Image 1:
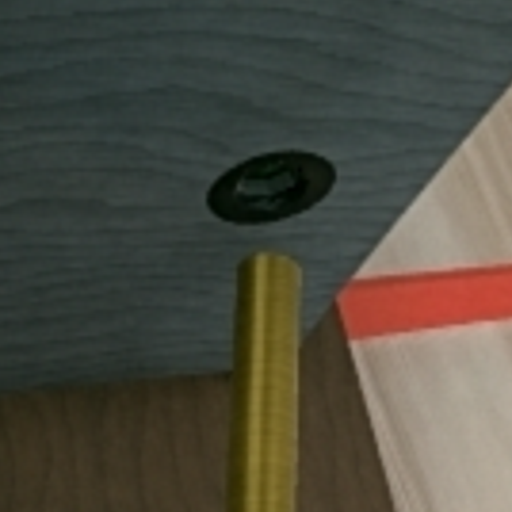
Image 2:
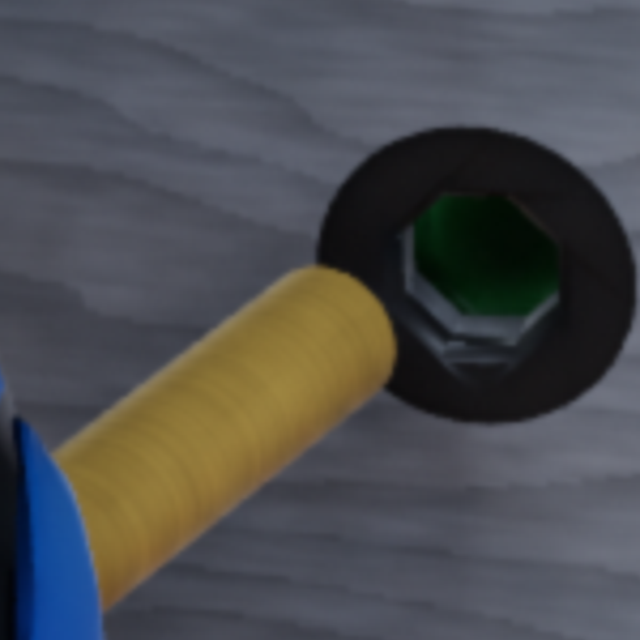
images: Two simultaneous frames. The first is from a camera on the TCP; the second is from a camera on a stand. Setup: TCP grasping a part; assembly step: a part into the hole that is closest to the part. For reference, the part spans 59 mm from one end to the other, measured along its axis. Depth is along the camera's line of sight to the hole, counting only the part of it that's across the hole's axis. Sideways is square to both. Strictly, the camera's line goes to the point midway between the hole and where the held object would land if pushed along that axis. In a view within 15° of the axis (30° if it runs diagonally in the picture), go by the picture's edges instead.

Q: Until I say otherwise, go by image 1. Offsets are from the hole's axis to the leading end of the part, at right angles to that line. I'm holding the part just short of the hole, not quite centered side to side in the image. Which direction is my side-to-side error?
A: Leftward.
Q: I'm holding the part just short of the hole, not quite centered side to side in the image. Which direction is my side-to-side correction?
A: Rightward.
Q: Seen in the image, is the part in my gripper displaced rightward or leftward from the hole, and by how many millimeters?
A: Leftward, 2.9 mm
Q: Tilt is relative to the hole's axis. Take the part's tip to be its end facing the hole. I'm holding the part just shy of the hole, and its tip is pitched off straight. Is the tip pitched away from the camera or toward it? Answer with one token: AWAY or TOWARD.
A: AWAY
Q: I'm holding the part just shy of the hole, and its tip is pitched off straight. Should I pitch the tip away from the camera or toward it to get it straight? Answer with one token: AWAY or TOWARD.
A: TOWARD
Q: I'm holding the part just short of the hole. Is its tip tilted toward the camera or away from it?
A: Away from the camera.
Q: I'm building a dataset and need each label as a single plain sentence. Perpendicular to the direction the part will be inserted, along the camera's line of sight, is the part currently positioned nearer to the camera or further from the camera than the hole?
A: It is positioned nearer to the camera.
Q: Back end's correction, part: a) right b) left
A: a
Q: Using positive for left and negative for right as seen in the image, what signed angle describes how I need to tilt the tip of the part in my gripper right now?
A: 12°
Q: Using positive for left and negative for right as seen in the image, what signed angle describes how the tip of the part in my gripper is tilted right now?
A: -12°
